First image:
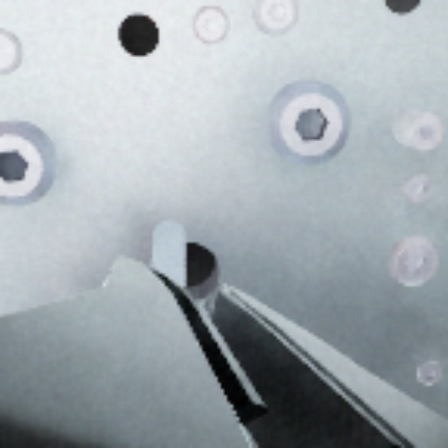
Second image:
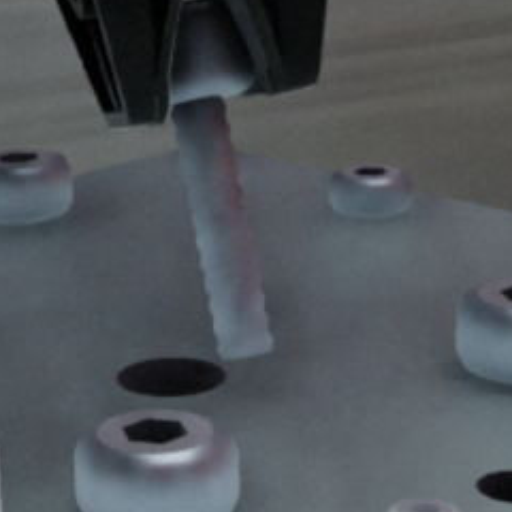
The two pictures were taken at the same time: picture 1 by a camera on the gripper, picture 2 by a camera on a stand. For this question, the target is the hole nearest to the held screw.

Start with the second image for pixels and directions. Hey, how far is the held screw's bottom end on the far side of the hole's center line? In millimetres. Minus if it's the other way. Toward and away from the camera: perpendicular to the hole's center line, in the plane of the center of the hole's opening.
-4
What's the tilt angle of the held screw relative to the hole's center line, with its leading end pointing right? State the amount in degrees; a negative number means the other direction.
9.6
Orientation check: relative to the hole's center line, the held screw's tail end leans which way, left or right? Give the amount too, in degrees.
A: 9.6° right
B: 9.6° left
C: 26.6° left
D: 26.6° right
B
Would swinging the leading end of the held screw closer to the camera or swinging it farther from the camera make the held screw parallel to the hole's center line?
Farther
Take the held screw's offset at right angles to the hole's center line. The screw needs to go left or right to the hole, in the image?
Left
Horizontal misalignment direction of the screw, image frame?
right
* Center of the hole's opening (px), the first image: [189, 272]
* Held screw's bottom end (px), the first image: [169, 232]
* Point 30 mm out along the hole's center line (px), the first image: [197, 330]
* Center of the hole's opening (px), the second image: [170, 376]
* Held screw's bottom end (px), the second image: [247, 355]
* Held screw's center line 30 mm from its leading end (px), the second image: [180, 23]
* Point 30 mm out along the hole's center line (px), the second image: [160, 53]
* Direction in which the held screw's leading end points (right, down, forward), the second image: [0.19, 0.98, -0.01]
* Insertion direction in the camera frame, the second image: [0.07, 0.95, 0.31]
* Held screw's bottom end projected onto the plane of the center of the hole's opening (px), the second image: [247, 392]
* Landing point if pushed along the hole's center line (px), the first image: [169, 227]
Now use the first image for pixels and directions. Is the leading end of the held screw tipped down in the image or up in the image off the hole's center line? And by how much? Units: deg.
Up, 19.6°
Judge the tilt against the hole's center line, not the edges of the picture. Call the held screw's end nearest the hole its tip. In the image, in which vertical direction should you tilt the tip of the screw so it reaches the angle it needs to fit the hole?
Down
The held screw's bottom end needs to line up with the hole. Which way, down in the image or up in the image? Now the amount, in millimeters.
Down, 7 mm
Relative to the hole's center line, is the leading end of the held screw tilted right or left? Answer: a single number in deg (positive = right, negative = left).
2.0
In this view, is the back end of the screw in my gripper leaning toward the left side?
Yes
